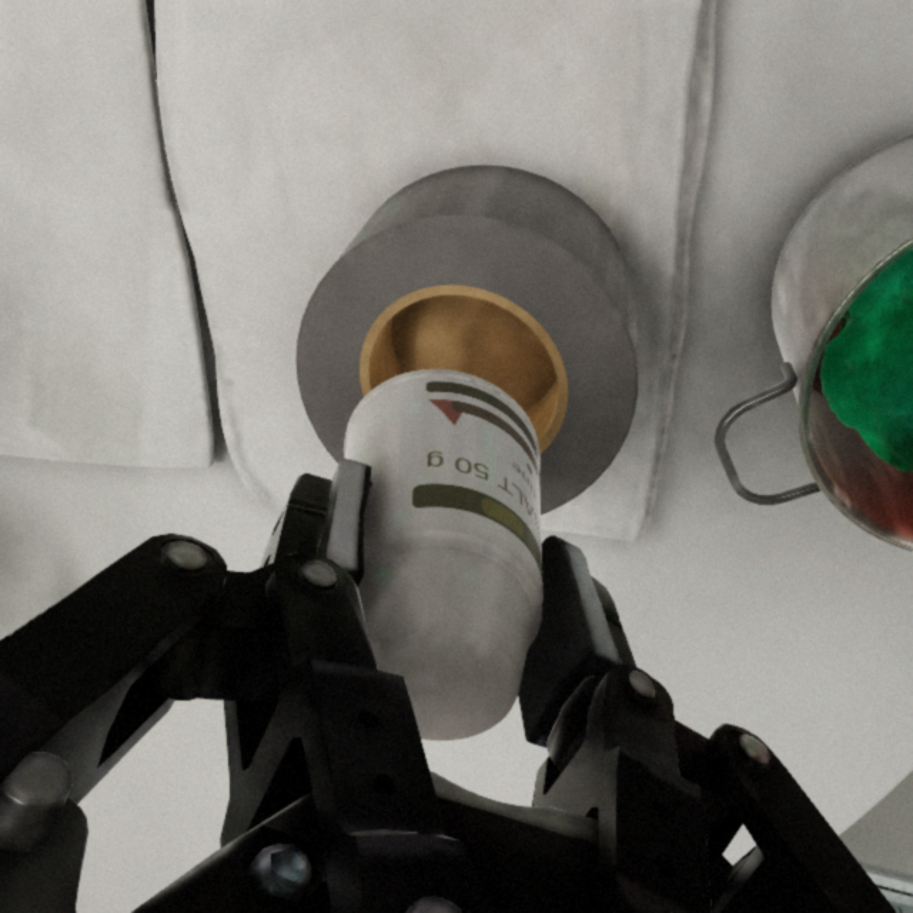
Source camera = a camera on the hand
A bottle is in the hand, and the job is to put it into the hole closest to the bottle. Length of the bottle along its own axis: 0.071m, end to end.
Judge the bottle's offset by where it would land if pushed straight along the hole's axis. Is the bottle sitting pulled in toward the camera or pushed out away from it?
Pushed out away from the camera, 0.9 mm.
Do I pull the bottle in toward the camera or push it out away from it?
Pull it in toward the camera, 0.9 mm.
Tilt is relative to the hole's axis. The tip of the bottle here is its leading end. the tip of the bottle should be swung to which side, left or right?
right
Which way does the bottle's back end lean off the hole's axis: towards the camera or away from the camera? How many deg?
1° away
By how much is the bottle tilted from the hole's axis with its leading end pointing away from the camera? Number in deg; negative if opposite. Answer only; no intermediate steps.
-1
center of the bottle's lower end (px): [442, 454]
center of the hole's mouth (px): [462, 386]
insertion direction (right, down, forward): [0.15, -0.52, 0.84]
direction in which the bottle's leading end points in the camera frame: [0.01, -0.57, 0.82]
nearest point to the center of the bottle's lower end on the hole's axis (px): [442, 450]
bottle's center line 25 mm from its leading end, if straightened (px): [422, 518]
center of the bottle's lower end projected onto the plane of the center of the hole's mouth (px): [463, 390]
